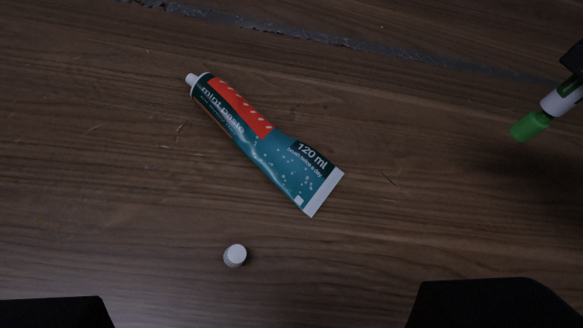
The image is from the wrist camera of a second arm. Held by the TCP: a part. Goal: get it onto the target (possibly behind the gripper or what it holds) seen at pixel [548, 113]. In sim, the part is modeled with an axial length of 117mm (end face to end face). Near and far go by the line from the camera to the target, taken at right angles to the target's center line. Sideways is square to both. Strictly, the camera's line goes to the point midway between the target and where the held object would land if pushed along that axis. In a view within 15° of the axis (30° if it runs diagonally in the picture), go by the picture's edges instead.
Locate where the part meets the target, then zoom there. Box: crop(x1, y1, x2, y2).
crop(483, 50, 583, 150)
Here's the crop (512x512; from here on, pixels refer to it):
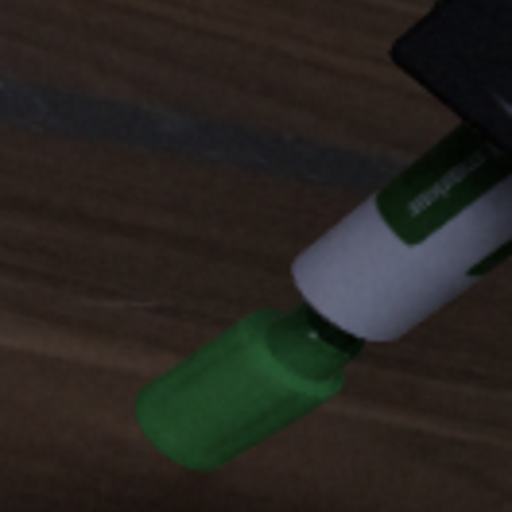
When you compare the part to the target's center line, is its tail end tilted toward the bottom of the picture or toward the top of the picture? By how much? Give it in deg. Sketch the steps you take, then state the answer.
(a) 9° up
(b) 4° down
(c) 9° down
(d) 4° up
Leading end at (344, 299)
20 mm back along its center line: (476, 197)
If it were straight, that would be at (480, 207)
The difference has a component of 11.1 px toward the top of the picture
At about 8.01 px/mm, that's 11.1 / 8.01 = 1.4 mm
Its tail end leans asin(1.4 / 20) = 4° that way, so its leading end points toward the bottom of the picture
Answer: d
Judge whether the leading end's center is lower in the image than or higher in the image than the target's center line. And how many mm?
Higher, 2.4 mm
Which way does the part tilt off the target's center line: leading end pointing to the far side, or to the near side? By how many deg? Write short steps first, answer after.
Leading end at (344, 299)
20 mm back along its center line: (476, 197)
If it were straight, that would be at (480, 207)
The difference has a component of 5.1 px to the far side
At about 4.06 px/mm, that's 5.1 / 4.06 = 1.3 mm
Its tail end leans asin(1.3 / 20) = 4° that way, so its leading end points to the near side
Answer: Near side, 4°
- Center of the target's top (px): (335, 326)
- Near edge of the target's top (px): (317, 338)
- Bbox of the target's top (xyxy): [302, 297, 367, 355]
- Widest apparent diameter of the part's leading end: 130 px
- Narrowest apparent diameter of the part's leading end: 58 px
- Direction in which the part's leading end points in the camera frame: [-0.22, 0.54, 0.81]
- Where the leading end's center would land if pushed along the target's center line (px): (317, 316)
